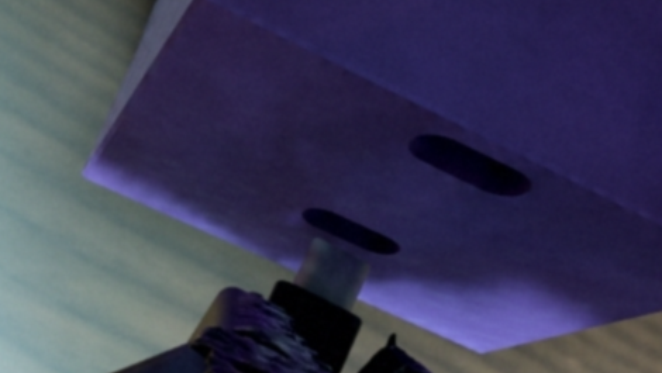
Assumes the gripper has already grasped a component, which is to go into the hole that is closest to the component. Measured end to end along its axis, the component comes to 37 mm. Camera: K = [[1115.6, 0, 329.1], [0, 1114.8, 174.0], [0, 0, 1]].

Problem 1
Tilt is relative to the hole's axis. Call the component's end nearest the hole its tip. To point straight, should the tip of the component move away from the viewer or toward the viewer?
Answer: away
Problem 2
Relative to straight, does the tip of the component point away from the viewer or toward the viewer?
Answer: toward
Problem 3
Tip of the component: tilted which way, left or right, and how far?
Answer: 5.9° to the right
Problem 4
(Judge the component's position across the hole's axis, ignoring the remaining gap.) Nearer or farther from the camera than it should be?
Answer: farther
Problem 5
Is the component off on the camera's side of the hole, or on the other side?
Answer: the other side
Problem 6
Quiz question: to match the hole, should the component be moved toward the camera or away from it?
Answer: Toward it
